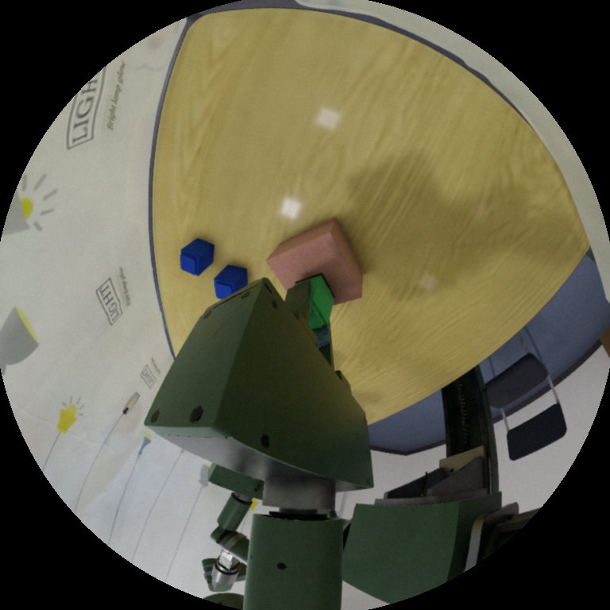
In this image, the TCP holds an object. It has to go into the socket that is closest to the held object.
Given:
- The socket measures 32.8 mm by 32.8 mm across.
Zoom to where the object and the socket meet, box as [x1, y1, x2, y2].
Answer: [260, 240, 360, 340]
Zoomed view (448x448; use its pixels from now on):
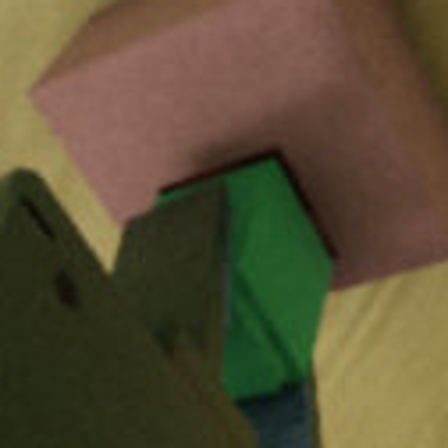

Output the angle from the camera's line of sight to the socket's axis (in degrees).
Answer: 37

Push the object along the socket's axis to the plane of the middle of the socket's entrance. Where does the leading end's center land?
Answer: x=246, y=228

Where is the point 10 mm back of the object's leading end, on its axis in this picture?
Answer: x=236, y=256

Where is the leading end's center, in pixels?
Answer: x=245, y=230

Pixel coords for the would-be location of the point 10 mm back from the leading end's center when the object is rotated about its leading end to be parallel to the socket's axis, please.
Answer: x=236, y=255

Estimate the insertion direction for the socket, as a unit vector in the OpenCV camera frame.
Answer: [0.24, -0.63, 0.74]

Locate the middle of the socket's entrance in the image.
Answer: x=248, y=223
